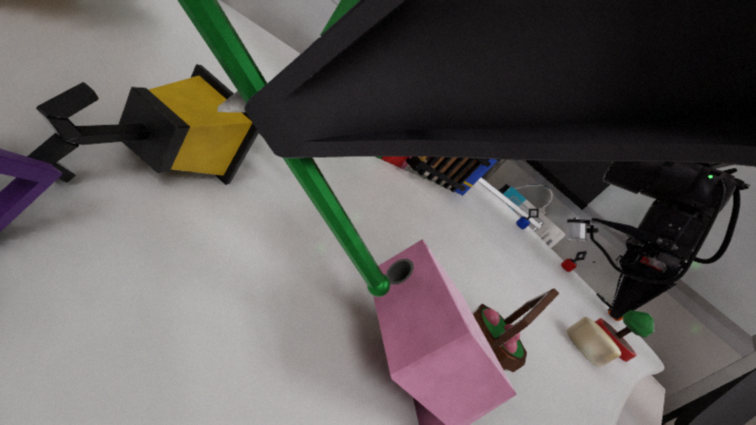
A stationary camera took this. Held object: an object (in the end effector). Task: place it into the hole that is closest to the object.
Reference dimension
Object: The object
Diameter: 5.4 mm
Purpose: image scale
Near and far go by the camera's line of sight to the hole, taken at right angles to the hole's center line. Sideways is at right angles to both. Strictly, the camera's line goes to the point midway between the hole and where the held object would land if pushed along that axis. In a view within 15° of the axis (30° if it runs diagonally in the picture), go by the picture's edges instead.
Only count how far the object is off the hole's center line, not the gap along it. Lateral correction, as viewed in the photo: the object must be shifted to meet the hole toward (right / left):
Right
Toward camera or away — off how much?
5.0 mm toward the camera.
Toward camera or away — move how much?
5.0 mm away from the camera.
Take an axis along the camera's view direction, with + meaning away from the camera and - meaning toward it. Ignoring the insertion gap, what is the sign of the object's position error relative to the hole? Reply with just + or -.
-
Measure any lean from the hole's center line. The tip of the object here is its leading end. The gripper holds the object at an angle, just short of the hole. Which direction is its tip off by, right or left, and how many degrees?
Left, 7 degrees
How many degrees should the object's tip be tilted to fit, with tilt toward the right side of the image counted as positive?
7°
